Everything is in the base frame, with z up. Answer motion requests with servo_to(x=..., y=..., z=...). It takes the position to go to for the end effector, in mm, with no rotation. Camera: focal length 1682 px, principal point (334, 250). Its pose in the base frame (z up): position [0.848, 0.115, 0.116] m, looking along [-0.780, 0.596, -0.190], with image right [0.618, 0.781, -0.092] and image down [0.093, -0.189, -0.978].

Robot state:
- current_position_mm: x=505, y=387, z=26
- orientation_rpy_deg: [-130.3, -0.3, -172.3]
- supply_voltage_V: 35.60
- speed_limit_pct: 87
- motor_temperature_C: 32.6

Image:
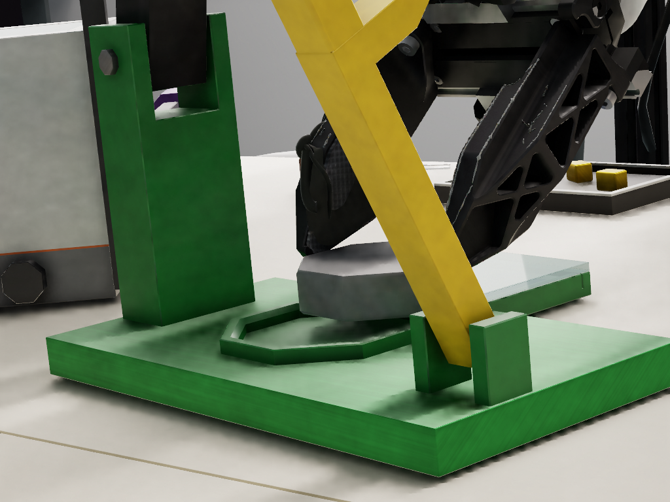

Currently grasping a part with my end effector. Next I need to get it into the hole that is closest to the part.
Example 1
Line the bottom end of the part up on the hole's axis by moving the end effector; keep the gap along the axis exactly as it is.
servo_to(x=501, y=370, z=26)
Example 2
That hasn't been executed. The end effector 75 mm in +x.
servo_to(x=580, y=387, z=26)
